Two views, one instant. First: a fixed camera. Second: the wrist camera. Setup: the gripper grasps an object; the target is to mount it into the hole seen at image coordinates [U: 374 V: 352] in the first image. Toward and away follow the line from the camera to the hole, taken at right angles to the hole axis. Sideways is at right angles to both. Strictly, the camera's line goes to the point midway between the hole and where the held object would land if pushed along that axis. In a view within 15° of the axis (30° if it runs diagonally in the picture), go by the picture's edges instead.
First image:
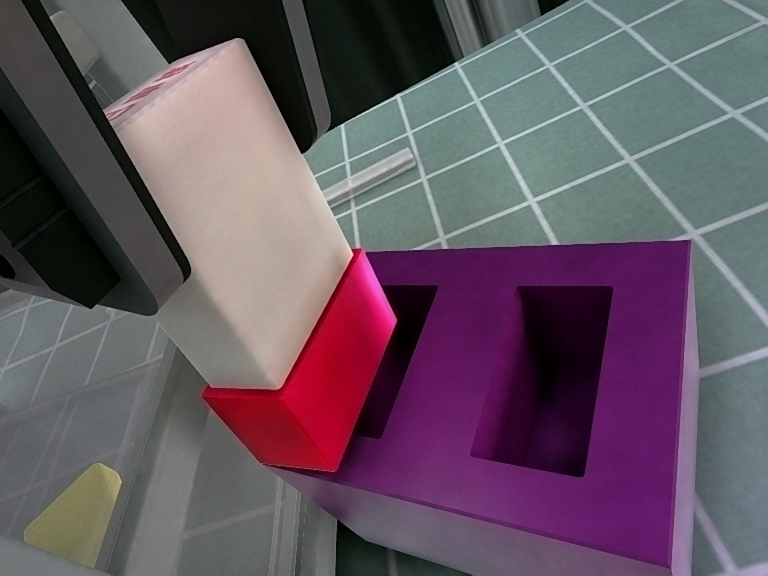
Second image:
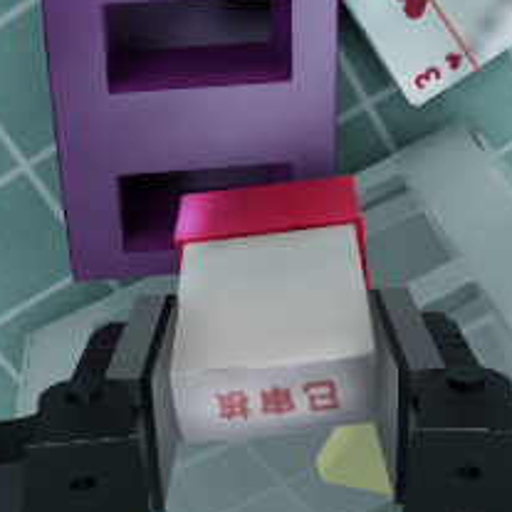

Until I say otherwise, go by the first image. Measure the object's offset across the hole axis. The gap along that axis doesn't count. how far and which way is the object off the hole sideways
11.4 mm left
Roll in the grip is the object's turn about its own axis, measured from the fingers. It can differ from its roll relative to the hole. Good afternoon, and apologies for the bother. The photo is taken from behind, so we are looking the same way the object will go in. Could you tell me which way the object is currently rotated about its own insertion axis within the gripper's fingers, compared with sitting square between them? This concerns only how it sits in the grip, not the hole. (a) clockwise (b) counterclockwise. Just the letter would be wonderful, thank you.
b
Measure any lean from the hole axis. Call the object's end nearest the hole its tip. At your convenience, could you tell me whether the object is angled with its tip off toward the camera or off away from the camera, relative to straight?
Toward
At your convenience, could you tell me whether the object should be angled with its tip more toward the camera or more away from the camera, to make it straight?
Away
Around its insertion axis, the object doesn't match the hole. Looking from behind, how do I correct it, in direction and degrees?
Clockwise by 7°
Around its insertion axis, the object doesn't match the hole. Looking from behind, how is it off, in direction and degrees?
Counter-clockwise by 7°
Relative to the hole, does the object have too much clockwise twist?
No.
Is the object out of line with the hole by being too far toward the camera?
Yes
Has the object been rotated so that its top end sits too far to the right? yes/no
yes
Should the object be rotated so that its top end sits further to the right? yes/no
no
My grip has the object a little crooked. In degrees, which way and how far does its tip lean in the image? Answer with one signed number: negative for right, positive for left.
7°
